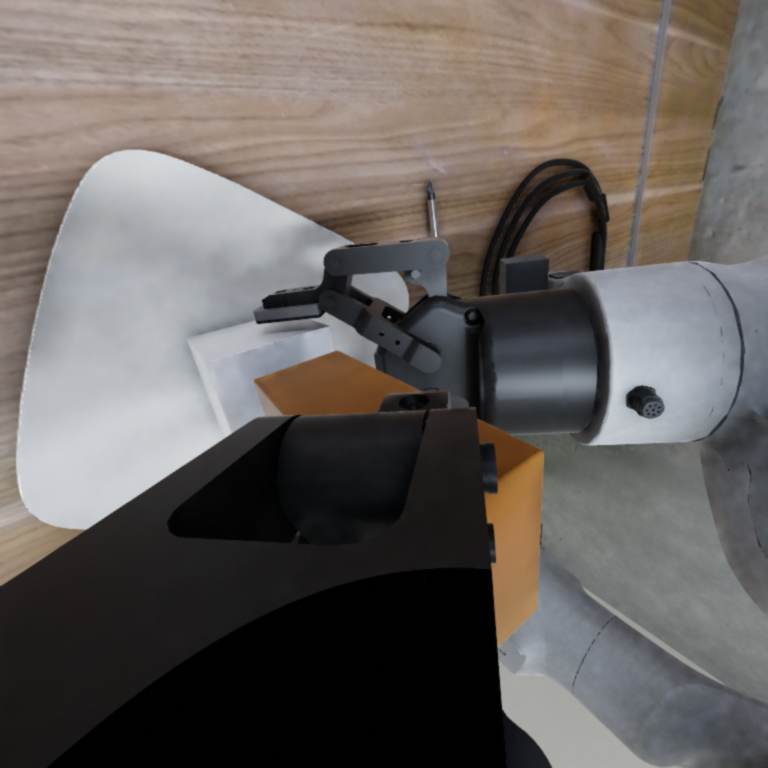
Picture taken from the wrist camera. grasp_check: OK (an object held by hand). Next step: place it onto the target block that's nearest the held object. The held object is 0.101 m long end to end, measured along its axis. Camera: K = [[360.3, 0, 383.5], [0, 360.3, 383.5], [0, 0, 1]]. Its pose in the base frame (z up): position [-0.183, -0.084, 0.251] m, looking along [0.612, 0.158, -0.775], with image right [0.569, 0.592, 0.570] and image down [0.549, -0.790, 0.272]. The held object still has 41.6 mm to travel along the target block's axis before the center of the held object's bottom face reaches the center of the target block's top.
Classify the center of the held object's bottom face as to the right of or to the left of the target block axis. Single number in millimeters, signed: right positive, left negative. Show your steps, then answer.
Leading end at (313, 419), target block at (289, 398)
Gap along the axis ≈ 41.6 mm
Pushed straight on, it lands at (280, 392)
Its miss has a component of 8.1 px left
Scale that way ≈ 1.85 px/mm
Offset = 8.1 / 1.85 = 4.4 mm
So: -4.4
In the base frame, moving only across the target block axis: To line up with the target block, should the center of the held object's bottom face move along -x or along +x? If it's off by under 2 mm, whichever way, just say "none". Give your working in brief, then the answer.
Move right ≈ 4.4 mm, along [0.69, 0.72, 0.00]
Move toward the bottom of the picture ≈ 4.7 mm, along [0.72, -0.69, 0.00]
x: 4.4 × 0.69 + 4.7 × 0.72 = 6.4 mm
So: +x
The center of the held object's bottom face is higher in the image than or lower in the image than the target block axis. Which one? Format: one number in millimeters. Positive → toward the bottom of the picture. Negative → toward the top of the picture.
-4.7
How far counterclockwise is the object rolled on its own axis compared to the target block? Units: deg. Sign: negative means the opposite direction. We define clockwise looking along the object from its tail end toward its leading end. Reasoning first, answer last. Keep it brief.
Across its leading end, its midline runs from (272, 437) to (350, 403)
Matched to the target block, that would run from (271, 436) to (350, 404)
So it's rolled about 1° counterclockwise
So: 1
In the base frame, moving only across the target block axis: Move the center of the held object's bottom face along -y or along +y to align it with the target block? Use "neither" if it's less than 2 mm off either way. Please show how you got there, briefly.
Move right ≈ 4.4 mm, along [0.69, 0.72, 0.00]
Move toward the bottom of the picture ≈ 4.7 mm, along [0.72, -0.69, 0.00]
y: 4.4 × 0.72 + 4.7 × -0.69 = -0.1 mm
So: neither
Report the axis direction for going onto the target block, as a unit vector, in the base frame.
[0.00, 0.00, -1.00]
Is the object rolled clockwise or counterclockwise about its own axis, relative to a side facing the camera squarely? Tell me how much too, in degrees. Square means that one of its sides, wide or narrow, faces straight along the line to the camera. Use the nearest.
Clockwise, 26 degrees
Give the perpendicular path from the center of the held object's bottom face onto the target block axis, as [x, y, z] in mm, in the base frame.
[6.4, -0.1, 0.0]
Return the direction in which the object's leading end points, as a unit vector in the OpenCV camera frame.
[-0.54, -0.29, 0.79]
